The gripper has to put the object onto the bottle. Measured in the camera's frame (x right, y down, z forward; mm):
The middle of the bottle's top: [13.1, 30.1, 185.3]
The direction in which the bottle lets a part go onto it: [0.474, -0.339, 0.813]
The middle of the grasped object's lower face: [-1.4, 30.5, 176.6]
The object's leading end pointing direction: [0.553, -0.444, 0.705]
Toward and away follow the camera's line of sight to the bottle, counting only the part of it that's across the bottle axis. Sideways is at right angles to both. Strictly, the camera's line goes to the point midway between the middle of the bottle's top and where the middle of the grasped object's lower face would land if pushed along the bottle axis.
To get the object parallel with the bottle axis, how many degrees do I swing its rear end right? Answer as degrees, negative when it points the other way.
0
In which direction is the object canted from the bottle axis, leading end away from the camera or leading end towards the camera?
Towards
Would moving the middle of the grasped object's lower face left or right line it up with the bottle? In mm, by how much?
9.0 mm right
